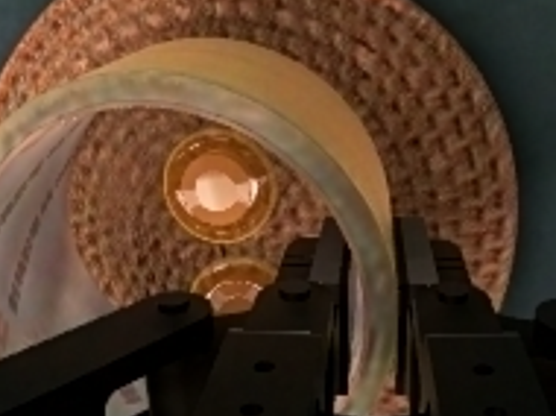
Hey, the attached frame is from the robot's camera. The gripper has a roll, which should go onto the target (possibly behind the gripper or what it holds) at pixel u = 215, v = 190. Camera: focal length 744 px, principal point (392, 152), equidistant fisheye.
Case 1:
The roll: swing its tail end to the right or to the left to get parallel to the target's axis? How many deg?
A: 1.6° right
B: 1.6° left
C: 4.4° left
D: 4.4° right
C

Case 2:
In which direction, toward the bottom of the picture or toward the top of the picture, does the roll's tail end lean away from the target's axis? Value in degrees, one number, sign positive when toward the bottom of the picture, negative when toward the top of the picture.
2.9

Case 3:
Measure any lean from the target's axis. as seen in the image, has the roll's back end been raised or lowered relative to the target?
it's been lowered.

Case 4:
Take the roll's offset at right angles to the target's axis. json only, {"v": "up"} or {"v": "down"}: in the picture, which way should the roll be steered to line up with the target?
{"v": "up"}

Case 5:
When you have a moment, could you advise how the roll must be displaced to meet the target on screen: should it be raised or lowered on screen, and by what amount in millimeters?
Raised, 5.7 mm

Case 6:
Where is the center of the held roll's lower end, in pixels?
(210, 217)

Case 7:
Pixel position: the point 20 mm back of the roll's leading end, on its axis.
(193, 247)

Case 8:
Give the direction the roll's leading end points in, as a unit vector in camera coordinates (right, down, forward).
[-0.03, -0.26, 0.97]

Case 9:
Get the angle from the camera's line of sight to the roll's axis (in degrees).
23.2°

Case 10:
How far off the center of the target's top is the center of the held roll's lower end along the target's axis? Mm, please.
5.0 mm

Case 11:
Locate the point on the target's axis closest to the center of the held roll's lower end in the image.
(209, 195)

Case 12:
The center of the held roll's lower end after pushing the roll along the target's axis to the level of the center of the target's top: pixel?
(216, 211)

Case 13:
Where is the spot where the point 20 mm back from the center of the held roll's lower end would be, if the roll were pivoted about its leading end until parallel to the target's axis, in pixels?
(186, 243)
